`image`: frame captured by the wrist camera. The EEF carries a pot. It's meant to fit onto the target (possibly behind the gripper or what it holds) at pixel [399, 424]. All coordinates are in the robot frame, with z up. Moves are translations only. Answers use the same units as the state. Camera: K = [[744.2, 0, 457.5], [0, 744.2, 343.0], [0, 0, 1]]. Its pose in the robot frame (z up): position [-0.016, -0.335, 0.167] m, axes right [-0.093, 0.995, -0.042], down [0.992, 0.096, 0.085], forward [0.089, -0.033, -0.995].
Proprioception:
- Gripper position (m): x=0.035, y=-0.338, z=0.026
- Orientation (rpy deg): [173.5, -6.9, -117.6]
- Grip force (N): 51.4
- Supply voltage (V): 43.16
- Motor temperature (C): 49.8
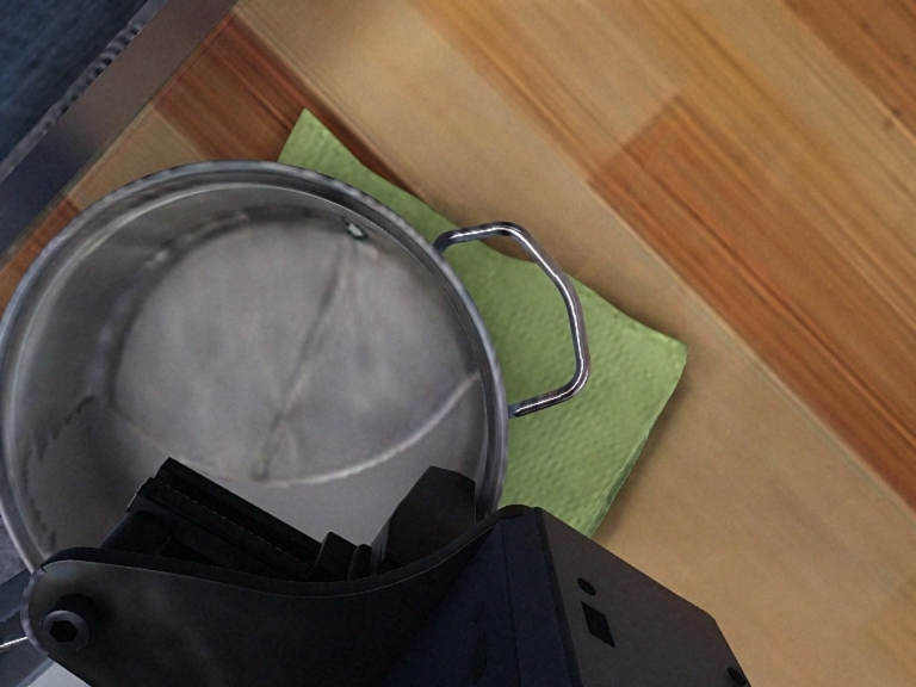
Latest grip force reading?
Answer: 51.4 N

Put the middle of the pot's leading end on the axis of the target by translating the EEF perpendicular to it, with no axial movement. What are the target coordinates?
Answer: x=0.039, y=-0.314, z=0.026

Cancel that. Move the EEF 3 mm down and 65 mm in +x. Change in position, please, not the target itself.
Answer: x=0.065, y=0.000, z=-0.003
